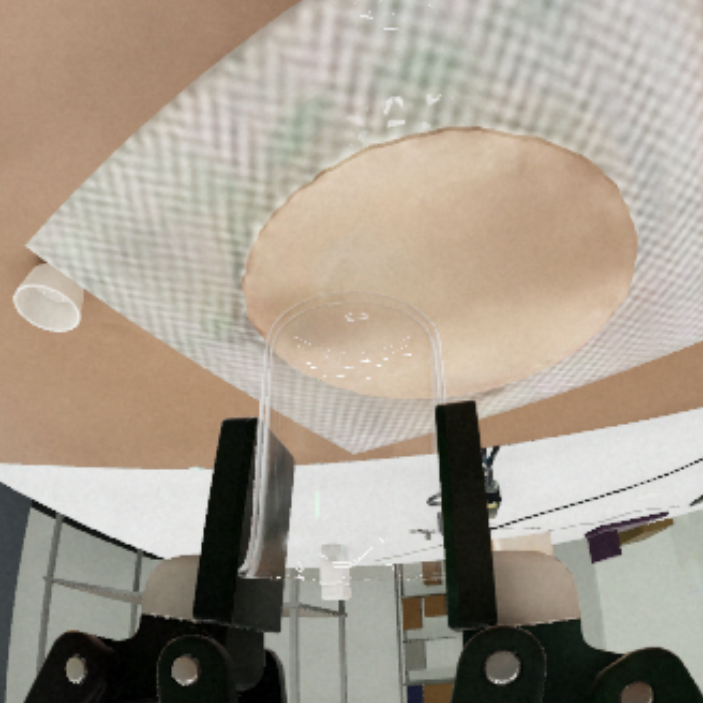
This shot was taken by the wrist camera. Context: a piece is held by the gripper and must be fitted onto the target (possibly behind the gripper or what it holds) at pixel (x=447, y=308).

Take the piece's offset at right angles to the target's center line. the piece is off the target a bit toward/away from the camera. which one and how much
toward, 2 mm
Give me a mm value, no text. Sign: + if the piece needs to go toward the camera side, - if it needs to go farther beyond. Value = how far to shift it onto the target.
-2
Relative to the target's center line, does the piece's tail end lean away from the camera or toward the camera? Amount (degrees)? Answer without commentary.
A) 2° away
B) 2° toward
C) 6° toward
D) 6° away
D
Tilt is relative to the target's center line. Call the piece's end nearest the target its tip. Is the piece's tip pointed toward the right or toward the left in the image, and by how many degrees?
Toward the right, 2°
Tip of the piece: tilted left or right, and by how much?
Right by 2°
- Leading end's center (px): x=353, y=326
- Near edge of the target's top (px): x=449, y=134
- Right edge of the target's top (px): x=631, y=290
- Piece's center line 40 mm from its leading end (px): x=353, y=529
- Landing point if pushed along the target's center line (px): x=352, y=310
